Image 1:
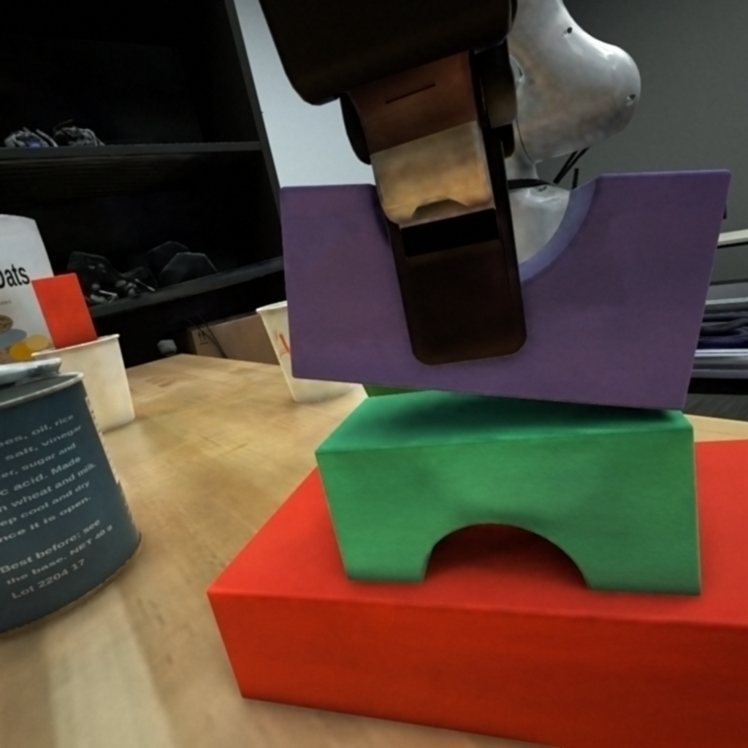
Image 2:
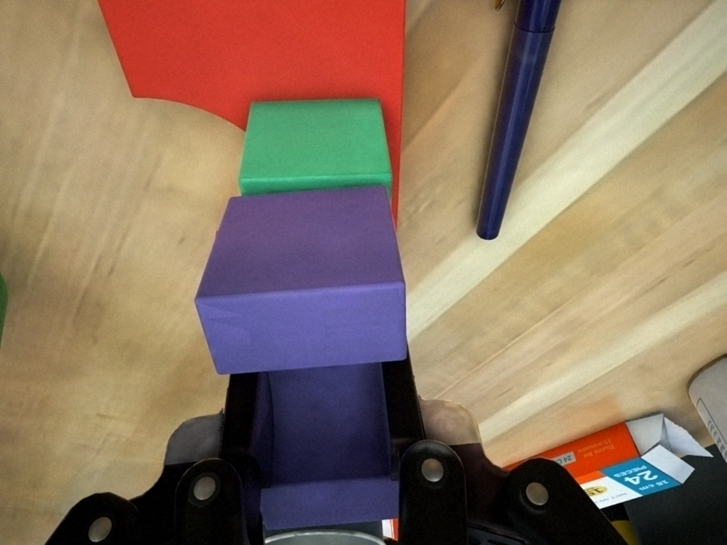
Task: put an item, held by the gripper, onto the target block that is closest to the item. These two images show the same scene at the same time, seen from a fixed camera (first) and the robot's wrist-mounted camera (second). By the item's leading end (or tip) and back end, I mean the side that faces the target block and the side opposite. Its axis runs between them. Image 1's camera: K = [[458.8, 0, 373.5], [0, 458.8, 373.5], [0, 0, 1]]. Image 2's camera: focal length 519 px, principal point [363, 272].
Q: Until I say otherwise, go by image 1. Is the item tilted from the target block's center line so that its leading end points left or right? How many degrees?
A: left, 12°
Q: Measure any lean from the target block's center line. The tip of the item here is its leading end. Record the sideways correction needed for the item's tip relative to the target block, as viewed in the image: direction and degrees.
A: Right, 12°
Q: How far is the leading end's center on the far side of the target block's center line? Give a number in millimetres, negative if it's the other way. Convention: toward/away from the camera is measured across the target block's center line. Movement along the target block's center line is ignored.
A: 1
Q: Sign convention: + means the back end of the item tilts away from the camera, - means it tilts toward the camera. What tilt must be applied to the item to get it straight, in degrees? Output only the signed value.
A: +2
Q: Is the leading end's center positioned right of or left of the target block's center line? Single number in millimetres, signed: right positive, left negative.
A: -1
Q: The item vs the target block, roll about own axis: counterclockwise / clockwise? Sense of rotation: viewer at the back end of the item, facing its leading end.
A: counterclockwise
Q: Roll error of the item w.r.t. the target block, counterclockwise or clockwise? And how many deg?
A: counterclockwise, 2°
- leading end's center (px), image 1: [472, 367]
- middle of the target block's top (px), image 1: [485, 406]
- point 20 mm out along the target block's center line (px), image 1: [472, 323]
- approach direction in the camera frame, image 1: [0.20, 0.95, 0.23]
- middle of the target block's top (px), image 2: [326, 283]
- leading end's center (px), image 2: [324, 313]
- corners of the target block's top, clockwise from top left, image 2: [234, 180], [394, 172], [388, 355], [278, 361]
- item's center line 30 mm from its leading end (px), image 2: [324, 397]
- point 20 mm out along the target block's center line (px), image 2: [326, 341]
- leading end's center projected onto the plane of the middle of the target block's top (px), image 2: [324, 287]
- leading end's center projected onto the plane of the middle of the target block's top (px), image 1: [479, 406]
